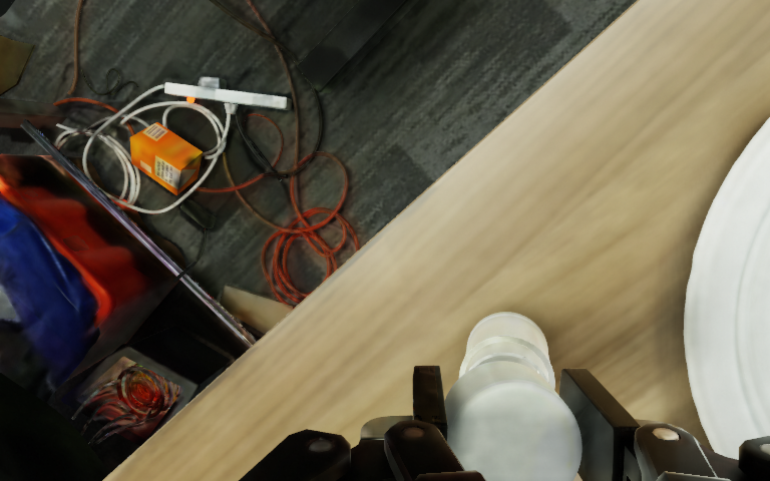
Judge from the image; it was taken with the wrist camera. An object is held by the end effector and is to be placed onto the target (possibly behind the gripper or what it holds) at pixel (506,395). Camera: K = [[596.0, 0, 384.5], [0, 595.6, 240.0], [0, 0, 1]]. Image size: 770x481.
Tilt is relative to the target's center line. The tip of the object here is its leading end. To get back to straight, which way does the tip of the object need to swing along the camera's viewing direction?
Toward the camera
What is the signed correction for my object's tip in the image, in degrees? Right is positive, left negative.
11°
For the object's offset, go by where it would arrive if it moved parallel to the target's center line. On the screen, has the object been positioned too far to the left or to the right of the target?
It has been positioned too far to the left.
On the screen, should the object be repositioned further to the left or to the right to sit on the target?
It should be repositioned further to the right.
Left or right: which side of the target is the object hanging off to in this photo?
left
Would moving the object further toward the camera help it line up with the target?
No
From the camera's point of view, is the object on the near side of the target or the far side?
The near side.
